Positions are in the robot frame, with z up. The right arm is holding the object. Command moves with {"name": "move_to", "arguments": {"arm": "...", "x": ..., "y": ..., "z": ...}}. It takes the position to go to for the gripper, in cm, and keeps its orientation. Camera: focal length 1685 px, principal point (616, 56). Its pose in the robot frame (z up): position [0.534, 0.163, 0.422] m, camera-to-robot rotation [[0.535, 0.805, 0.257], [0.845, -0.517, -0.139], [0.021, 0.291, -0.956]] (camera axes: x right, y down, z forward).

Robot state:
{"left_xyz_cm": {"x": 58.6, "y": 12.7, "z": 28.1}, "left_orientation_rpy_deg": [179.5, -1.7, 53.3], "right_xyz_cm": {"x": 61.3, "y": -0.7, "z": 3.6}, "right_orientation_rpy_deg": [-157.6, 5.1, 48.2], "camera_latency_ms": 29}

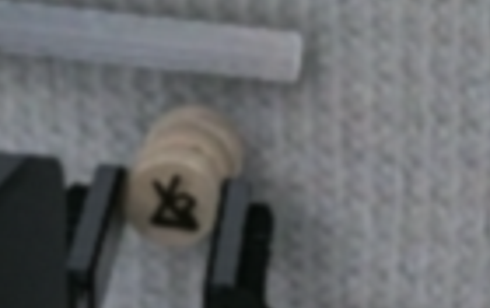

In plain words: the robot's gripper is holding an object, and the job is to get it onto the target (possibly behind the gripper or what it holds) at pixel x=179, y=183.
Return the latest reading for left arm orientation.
[179.5, -1.7, 53.3]
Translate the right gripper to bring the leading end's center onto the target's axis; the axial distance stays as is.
{"name": "move_to", "arguments": {"arm": "right", "x": 61.3, "y": -0.7, "z": 3.6}}
